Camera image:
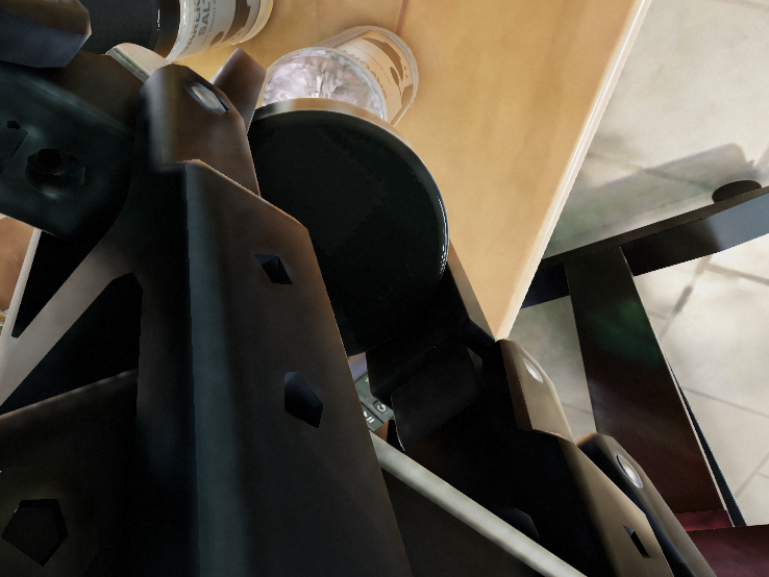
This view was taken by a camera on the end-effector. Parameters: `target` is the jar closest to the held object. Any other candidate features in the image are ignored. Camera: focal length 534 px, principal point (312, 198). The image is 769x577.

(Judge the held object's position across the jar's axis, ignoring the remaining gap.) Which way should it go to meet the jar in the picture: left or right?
Left

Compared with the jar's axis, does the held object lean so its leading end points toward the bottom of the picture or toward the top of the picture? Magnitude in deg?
down, 3°

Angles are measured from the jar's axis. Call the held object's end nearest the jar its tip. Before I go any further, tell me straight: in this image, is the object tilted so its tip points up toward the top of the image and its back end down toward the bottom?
No
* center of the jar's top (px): (314, 121)
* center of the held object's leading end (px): (310, 221)
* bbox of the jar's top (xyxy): [250, 50, 382, 185]
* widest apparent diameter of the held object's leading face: 248 px
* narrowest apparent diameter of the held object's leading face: 228 px
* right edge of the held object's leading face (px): (434, 223)
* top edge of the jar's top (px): (314, 49)
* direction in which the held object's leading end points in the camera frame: [-0.01, -0.35, 0.94]
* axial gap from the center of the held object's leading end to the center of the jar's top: 70.9 mm
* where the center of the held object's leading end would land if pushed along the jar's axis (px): (387, 121)
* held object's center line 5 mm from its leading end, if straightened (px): (301, 232)
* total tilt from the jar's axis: 19°
